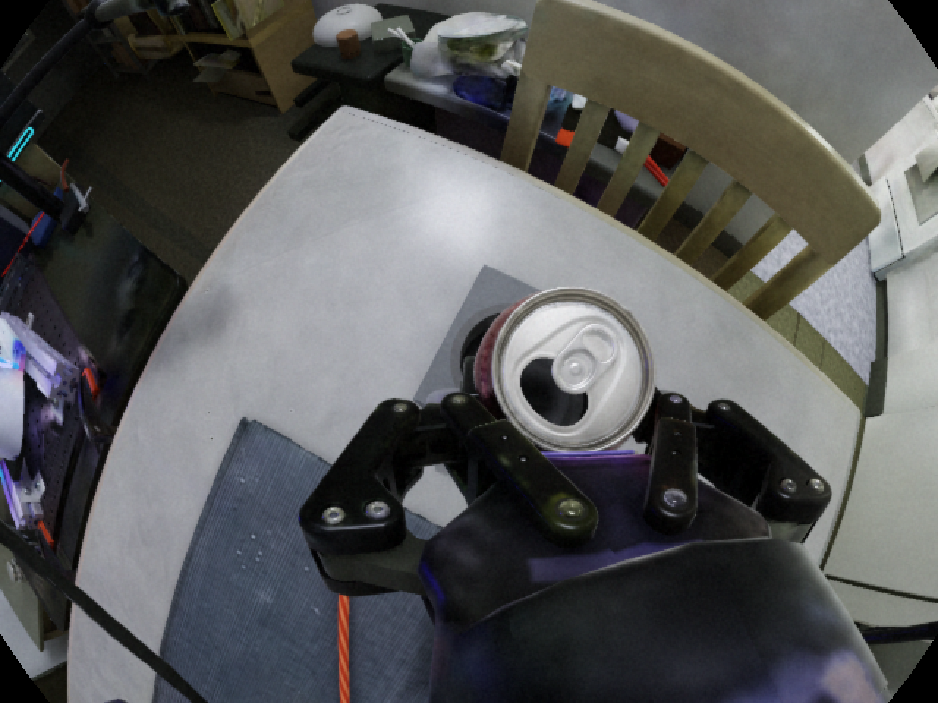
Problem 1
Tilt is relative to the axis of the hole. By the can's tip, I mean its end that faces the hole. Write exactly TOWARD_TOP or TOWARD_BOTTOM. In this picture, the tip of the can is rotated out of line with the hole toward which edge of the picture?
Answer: TOWARD_TOP
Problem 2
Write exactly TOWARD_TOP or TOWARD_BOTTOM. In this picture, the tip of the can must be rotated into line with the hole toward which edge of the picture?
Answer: TOWARD_BOTTOM
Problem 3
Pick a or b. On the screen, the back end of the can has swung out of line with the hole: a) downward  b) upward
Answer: a
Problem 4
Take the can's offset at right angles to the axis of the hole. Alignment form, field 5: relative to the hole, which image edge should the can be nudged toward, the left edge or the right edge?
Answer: Left edge
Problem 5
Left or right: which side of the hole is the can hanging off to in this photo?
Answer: right
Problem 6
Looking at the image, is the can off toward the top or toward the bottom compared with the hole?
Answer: It's off toward the bottom of the image.
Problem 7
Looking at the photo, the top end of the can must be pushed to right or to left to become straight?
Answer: right
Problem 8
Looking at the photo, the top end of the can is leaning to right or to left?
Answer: left
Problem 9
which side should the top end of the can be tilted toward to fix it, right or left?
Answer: right
